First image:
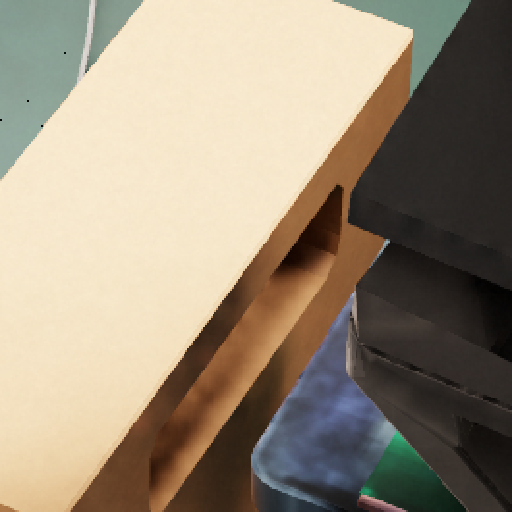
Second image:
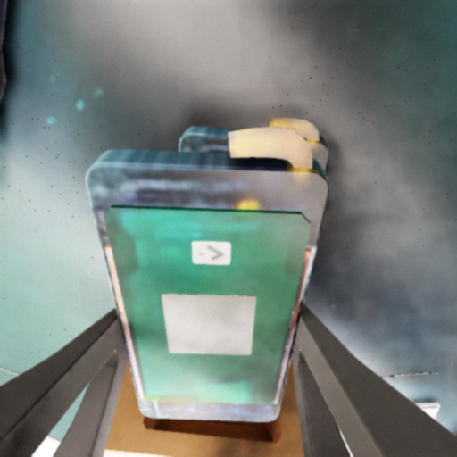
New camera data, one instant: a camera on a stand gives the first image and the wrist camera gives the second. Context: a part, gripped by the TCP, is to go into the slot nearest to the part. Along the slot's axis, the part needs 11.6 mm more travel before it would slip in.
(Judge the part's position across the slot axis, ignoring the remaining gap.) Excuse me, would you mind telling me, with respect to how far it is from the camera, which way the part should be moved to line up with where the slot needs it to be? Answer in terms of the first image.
Farther from the camera

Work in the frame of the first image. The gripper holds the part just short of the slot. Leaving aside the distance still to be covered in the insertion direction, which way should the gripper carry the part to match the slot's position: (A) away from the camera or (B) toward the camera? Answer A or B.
A

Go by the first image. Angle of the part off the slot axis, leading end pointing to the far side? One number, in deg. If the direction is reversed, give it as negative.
-1

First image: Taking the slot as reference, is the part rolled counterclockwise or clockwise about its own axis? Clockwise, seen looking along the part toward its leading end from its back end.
counterclockwise
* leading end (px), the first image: (325, 357)
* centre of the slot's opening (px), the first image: (248, 349)
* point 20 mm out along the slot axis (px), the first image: (373, 398)
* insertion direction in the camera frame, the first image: [-0.89, -0.33, 0.31]
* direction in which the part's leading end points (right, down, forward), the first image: [-0.90, -0.33, 0.30]
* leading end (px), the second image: (210, 407)
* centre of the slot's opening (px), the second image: (213, 413)
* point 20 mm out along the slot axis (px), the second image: (214, 389)
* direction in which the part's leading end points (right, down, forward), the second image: [-0.03, 0.83, 0.56]
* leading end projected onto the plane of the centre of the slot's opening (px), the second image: (209, 420)
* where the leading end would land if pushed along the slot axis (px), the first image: (252, 329)

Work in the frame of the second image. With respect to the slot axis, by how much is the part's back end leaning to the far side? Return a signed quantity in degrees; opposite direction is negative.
0
